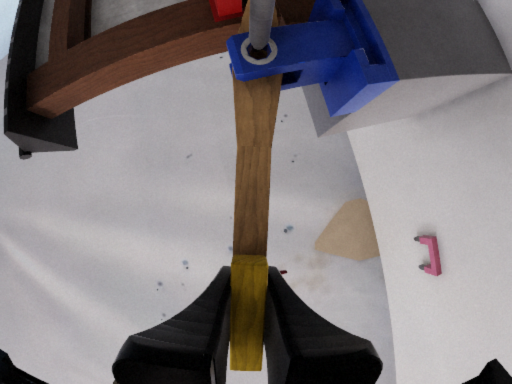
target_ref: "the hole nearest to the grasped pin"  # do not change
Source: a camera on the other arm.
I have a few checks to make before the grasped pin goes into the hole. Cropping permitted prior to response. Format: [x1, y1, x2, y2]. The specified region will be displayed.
[210, 10, 310, 110]
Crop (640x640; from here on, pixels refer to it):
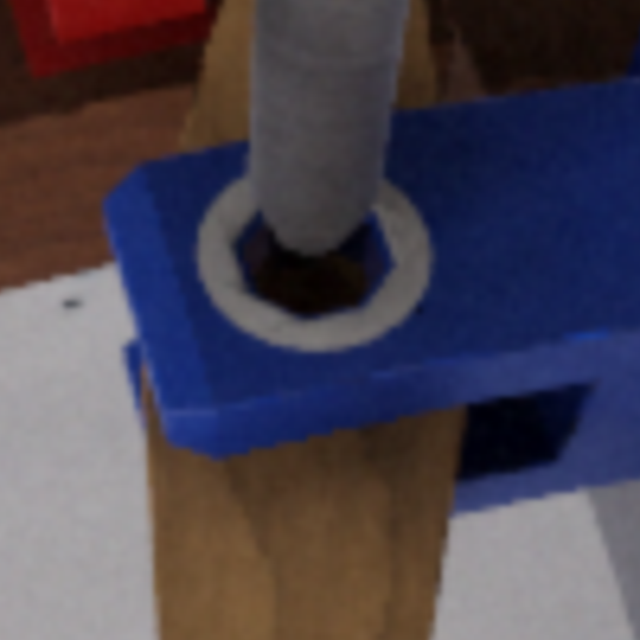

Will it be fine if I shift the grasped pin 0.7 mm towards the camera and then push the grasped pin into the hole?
No. Swing the grasped pin's back end 4° towards the camera, pivoting on its leading end. Then make that move, and guide it straight in.

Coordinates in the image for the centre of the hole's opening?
(313, 251)

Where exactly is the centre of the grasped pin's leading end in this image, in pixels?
(309, 228)

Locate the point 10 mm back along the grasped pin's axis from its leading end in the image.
(318, 133)

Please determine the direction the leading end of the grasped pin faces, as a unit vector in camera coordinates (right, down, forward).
[-0.04, 0.07, 1.00]

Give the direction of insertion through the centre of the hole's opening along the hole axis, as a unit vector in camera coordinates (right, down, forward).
[-0.05, -0.01, 1.00]

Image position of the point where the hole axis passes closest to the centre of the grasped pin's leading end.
(315, 237)

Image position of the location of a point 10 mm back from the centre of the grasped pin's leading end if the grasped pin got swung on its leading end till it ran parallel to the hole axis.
(319, 142)

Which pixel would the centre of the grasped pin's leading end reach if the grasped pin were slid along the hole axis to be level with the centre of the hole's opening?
(308, 242)
